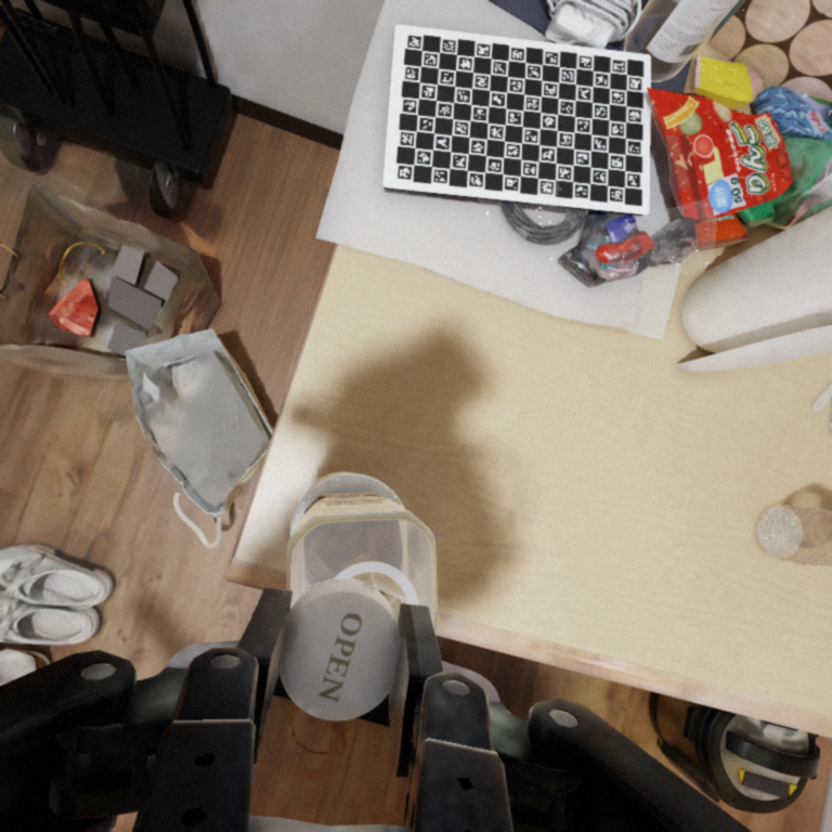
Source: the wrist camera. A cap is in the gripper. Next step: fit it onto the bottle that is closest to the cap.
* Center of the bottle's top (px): (374, 628)
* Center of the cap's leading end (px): (340, 635)
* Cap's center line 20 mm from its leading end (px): (340, 656)
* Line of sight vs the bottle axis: 16°
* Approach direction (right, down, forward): [-0.15, 0.09, 0.98]
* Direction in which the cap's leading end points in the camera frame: [-0.13, 0.15, 0.98]
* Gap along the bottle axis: 11 mm
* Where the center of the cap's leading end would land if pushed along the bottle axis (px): (340, 623)
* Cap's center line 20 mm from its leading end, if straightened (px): (342, 661)
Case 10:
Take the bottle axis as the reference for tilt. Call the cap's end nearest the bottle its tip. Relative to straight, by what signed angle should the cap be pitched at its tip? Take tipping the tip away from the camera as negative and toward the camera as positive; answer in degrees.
+4°
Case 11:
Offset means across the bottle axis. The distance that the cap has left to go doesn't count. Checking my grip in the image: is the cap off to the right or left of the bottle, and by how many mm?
Left, 10 mm
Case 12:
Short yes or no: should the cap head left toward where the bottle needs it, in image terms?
No
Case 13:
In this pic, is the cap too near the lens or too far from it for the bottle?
Too near
